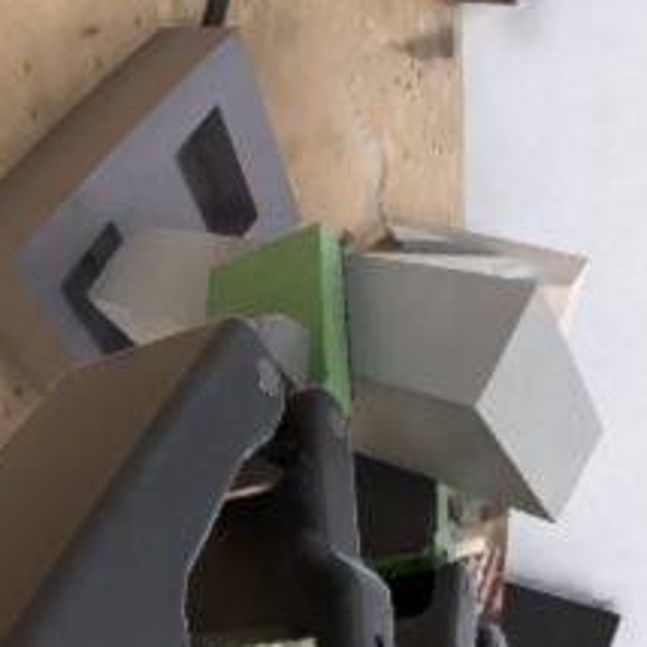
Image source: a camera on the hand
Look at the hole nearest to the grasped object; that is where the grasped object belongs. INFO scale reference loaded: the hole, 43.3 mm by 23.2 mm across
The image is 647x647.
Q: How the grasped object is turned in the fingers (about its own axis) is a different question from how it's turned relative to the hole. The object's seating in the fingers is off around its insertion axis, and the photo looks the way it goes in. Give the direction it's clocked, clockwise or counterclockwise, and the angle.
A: counterclockwise, 2.9°
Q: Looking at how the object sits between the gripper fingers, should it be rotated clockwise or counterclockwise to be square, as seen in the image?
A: Clockwise
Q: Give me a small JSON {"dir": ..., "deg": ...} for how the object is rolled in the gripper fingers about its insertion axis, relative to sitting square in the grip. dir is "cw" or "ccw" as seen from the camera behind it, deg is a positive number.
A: {"dir": "ccw", "deg": 2.9}
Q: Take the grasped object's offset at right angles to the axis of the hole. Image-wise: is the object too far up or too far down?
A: Too far up
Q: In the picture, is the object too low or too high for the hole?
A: It's too high in the picture.
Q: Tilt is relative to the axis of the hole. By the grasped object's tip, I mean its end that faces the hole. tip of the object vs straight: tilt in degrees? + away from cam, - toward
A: +16.6°
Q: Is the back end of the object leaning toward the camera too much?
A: Yes
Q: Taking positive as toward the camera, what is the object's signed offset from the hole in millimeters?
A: -3 mm
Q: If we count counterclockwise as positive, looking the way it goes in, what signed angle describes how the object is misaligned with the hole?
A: 7.6°
